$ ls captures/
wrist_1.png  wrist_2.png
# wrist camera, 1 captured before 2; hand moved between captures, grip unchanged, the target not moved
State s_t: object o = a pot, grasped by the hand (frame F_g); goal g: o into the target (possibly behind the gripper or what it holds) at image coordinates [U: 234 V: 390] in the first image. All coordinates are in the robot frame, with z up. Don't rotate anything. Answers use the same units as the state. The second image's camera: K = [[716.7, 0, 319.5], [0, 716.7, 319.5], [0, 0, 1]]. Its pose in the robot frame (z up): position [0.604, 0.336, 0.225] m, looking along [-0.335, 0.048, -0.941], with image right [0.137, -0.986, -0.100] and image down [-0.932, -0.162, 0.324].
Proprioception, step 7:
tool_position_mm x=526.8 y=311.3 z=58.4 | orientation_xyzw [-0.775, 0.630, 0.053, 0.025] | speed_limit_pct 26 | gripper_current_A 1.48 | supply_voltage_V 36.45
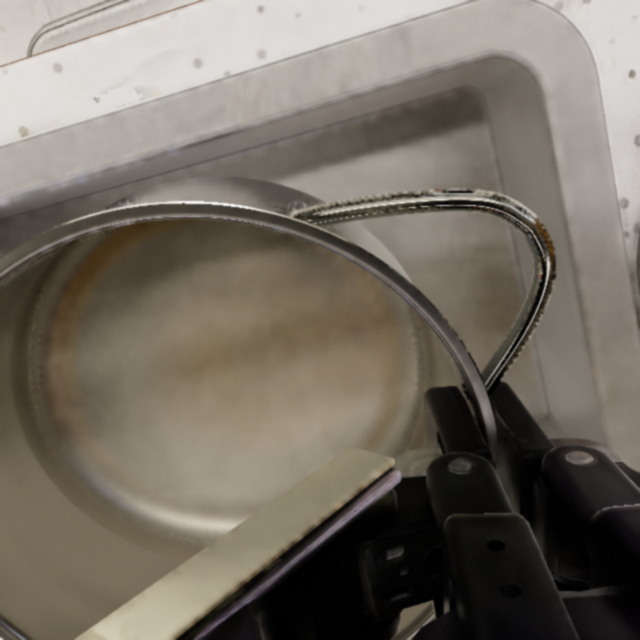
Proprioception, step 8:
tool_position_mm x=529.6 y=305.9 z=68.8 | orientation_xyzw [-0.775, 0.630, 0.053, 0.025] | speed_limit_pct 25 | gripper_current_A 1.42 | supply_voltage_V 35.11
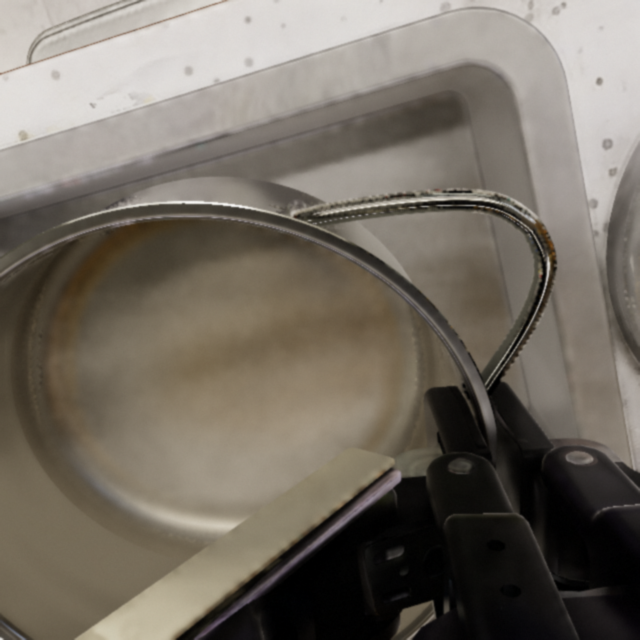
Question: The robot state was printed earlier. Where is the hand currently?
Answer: x=529.6 y=305.9 z=68.8

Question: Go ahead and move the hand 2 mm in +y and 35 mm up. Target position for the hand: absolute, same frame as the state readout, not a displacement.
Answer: x=529.6 y=307.9 z=103.8
